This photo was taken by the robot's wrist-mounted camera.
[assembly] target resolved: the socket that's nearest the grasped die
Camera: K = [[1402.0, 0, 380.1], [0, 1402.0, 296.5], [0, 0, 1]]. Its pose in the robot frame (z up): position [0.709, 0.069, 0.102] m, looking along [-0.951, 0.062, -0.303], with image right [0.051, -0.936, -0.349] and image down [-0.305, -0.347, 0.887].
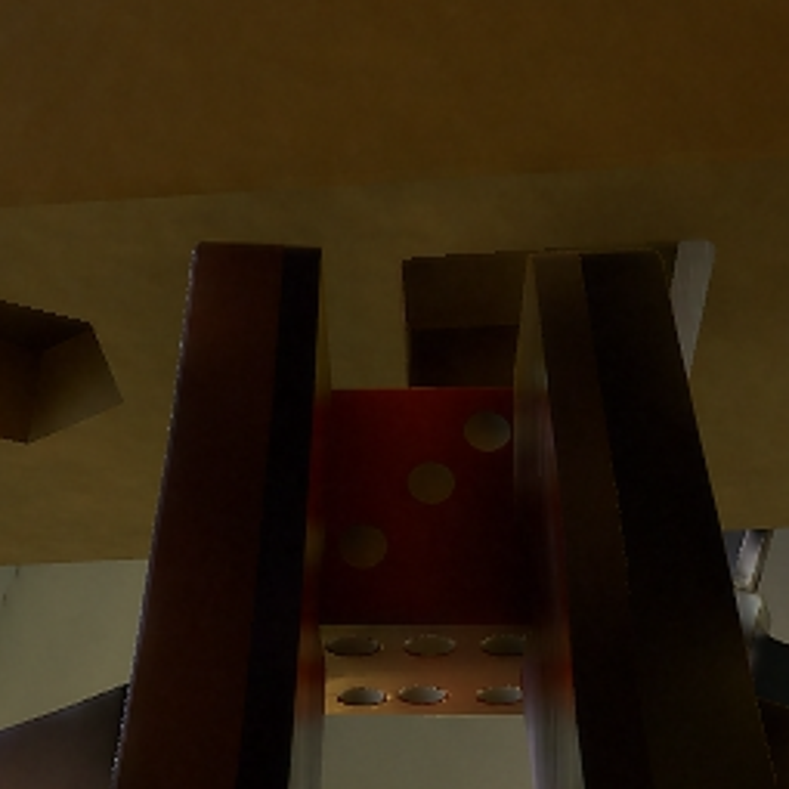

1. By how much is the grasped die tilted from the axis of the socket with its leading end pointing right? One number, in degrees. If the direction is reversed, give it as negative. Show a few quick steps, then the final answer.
Leading end at (422, 445)
10 mm back along its center line: (422, 598)
If it were straight, that would be at (427, 598)
The difference has a component of 5.3 px left
At about 17.66 px/mm, that's 5.3 / 17.66 = 0.3 mm
Its rear end leans asin(0.3 / 10) = 2° that way, so its leading end points right
=> 2
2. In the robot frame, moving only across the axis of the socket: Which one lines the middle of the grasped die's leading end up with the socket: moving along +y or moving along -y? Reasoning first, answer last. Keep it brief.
Move right ≈ 8.7 mm, along [0.14, -0.91, -0.39]
Move farther from the camera ≈ 6.4 mm, along [-0.93, -0.25, 0.26]
y: 8.7 × -0.91 + 6.4 × -0.25 = -9.5 mm
=> -y
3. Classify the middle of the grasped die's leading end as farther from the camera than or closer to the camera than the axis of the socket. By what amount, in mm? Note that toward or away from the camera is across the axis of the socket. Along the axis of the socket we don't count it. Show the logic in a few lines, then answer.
Leading end at (422, 445), socket at (549, 339)
Gap along the axis ≈ 11.8 mm
Pushed straight in, it lands at (416, 292)
Its miss has a component of 56.1 px closer to the camera
Scale that way ≈ 8.78 px/mm
Offset = 56.1 / 8.78 = 6.4 mm
=> Closer, 6.4 mm
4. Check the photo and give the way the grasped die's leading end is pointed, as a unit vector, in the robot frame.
[-0.32, 0.30, -0.90]
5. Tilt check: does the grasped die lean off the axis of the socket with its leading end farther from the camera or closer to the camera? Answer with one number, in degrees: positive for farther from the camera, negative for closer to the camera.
0
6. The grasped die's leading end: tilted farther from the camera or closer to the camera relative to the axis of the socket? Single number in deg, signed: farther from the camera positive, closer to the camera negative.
0
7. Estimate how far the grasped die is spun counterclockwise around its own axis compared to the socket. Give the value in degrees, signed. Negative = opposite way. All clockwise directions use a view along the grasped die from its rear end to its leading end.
-2
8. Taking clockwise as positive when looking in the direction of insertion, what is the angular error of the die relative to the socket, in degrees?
2°
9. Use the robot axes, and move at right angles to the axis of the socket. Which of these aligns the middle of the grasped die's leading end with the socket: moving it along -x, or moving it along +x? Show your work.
Move right ≈ 8.7 mm, along [0.14, -0.91, -0.39]
Move farther from the camera ≈ 6.4 mm, along [-0.93, -0.25, 0.26]
x: 8.7 × 0.14 + 6.4 × -0.93 = -4.7 mm
=> -x
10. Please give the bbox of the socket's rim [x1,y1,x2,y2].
[389, 238, 716, 423]
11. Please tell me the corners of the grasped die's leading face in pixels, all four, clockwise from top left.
(289, 382), (551, 381), (538, 501), (309, 502)
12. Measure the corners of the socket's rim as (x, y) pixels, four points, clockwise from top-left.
(389, 258), (716, 238), (687, 408), (409, 423)
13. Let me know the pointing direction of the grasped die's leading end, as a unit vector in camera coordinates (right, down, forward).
[0.02, -0.80, 0.60]
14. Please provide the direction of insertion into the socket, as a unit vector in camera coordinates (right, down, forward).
[-0.01, -0.80, 0.61]
